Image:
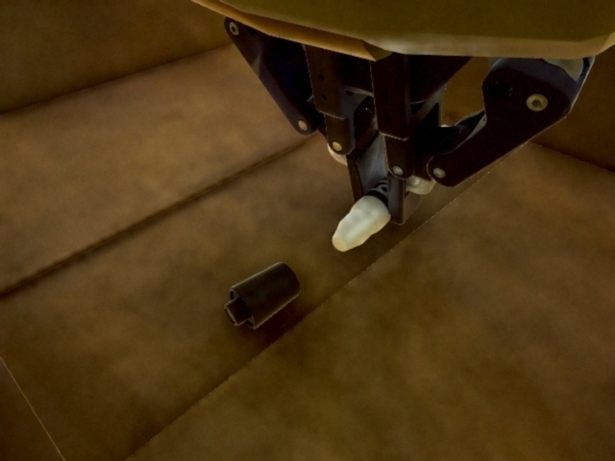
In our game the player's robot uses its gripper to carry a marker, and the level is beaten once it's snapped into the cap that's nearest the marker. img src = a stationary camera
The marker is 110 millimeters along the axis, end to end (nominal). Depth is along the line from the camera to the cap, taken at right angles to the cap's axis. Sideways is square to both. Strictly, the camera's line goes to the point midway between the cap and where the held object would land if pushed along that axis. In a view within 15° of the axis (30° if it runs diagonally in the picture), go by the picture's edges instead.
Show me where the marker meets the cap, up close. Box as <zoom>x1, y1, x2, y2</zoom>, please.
<zoom>230, 140, 420, 330</zoom>
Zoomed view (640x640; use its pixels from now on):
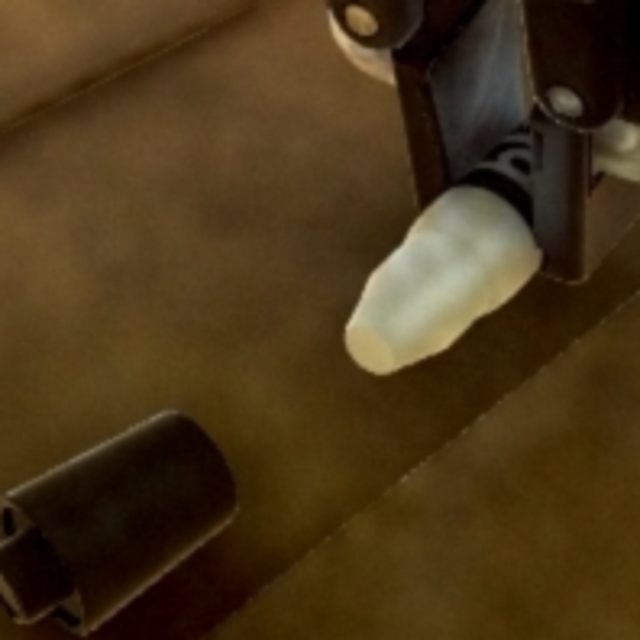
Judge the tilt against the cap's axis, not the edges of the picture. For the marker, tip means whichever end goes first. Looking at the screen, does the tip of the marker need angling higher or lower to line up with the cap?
Higher
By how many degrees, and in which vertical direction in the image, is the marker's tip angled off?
9° down
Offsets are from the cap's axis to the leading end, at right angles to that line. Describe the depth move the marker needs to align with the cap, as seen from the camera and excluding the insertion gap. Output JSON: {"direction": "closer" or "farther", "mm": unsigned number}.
{"direction": "closer", "mm": 3.1}
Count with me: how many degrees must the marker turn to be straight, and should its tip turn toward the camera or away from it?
5 degrees, away from the camera.
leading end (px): (368, 349)
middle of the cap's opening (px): (197, 466)
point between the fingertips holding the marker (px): (528, 212)
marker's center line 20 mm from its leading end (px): (451, 269)
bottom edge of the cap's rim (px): (230, 518)
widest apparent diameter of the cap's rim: 121 px
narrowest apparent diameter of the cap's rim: 47 px
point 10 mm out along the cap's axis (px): (260, 425)
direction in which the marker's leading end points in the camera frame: [-0.62, 0.55, -0.56]
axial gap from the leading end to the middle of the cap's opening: 31.0 mm
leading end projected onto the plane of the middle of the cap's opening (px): (186, 467)
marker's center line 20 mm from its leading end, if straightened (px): (472, 283)
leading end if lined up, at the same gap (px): (381, 347)
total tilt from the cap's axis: 11°
